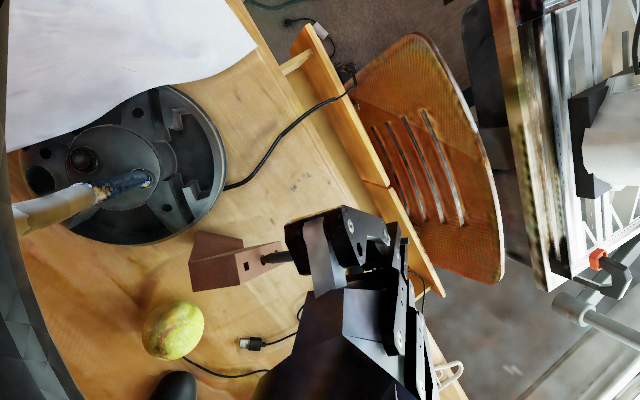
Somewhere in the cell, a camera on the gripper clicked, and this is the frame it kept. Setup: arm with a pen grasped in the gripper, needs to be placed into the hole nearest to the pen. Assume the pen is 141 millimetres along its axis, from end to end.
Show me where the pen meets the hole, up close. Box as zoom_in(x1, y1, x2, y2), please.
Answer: zoom_in(230, 200, 330, 300)
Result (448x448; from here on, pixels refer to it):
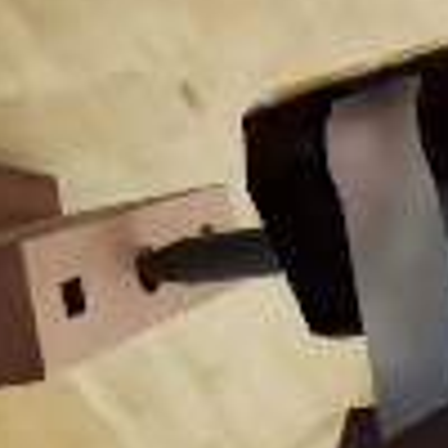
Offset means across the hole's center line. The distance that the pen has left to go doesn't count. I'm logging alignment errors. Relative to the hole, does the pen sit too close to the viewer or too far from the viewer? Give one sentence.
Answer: It sits too close to the viewer.
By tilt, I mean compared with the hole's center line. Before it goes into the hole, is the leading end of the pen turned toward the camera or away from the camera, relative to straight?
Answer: away
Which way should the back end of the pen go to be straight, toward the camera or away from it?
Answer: Away from the camera, by 14°.
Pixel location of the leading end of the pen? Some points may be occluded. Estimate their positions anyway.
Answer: (143, 267)
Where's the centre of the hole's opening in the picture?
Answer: (148, 268)
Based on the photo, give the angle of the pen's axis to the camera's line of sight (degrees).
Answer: 45°
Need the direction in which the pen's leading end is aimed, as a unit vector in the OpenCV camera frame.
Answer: [-0.83, 0.21, 0.52]
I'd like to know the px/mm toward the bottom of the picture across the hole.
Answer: 4.7
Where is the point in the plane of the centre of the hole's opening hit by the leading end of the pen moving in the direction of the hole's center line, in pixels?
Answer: (139, 267)
